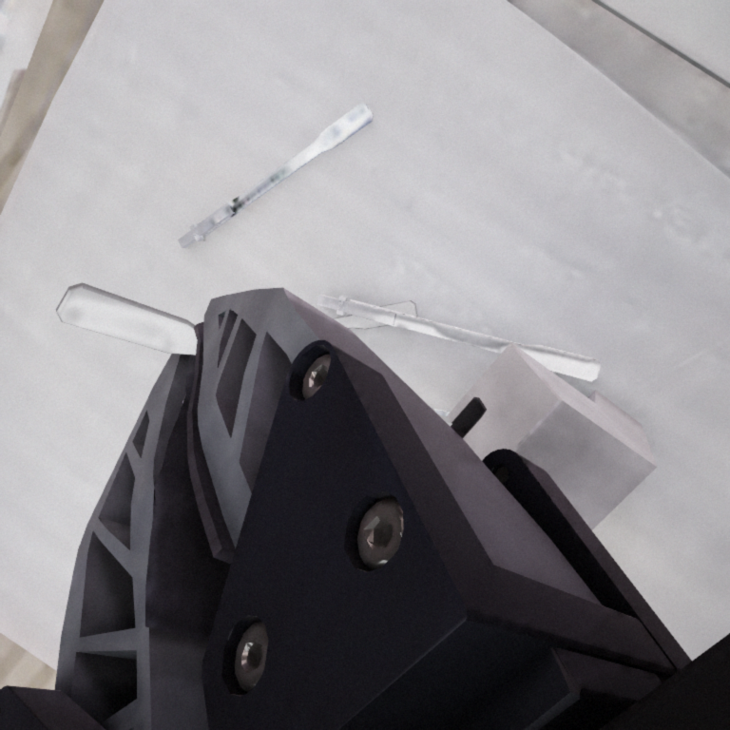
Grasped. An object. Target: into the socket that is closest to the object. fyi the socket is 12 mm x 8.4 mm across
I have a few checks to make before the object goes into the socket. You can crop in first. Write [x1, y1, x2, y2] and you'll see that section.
[390, 380, 510, 500]
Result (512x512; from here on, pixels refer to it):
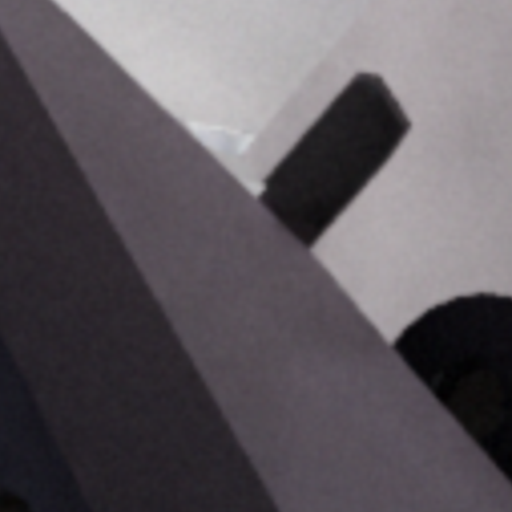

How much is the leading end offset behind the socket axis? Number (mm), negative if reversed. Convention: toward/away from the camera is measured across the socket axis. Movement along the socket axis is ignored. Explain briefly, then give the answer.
Leading end at (236, 193), socket at (325, 169)
Gap along the axis ≈ 2.9 mm
Pushed straight in, it lands at (269, 213)
Its miss has a component of 24.2 px away from the viewer
Scale that way ≈ 8.32 px/mm
Offset = 24.2 / 8.32 = 2.9 mm
Final answer: +2.9

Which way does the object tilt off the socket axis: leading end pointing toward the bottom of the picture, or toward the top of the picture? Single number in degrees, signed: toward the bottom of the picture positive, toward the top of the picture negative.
-8

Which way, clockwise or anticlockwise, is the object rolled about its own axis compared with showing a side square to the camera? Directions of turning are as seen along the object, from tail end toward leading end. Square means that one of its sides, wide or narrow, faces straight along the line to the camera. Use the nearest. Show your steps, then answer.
Across its leading end, its midline runs from (218, 214) to (255, 172)
Square to the camera, that would run from (227, 221) to (245, 165)
So it's rolled about 30° clockwise
Final answer: clockwise

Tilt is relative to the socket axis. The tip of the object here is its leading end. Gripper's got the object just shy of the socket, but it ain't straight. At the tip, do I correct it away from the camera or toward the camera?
Toward

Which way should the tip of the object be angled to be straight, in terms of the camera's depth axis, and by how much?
Toward the camera, 22°
